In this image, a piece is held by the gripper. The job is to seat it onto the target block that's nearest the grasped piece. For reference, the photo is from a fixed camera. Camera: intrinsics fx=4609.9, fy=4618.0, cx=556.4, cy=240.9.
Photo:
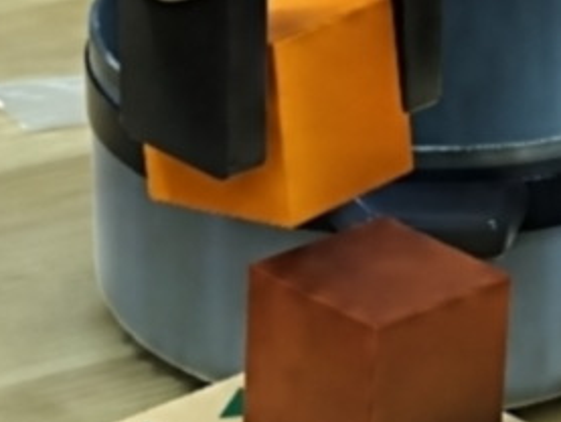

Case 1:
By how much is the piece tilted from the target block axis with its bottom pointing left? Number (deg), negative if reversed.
-7.4
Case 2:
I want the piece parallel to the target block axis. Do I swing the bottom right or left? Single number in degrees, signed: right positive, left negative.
-7.4
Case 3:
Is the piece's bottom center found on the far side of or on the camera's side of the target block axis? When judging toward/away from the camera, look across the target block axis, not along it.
Far side
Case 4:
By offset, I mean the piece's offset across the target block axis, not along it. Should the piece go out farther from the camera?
No
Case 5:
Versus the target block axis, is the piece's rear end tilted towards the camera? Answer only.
No
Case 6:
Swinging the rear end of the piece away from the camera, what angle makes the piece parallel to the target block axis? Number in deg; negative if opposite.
-4.6
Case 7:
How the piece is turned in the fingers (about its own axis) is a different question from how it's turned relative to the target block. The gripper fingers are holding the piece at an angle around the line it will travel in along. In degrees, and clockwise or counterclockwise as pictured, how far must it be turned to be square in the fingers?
7.4 degrees, clockwise
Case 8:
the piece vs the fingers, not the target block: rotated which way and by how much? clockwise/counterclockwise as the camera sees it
counterclockwise, 7.4°
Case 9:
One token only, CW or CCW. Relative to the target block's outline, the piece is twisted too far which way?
CCW
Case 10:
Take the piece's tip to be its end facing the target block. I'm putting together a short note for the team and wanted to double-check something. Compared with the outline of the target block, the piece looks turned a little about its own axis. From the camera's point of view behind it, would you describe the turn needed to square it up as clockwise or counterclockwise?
Clockwise
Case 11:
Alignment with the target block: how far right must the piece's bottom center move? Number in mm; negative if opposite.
+14
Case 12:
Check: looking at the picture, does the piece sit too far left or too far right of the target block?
Too far left
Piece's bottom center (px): (282, 185)
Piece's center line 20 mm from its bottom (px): (268, 42)
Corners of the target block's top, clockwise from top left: (245, 263), (384, 213), (514, 273), (375, 326)
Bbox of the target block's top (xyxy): [245, 213, 514, 326]
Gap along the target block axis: 8 mm
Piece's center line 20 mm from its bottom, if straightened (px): (287, 46)
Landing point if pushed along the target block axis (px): (280, 242)
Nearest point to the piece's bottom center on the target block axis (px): (383, 211)
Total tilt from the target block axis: 8.7°
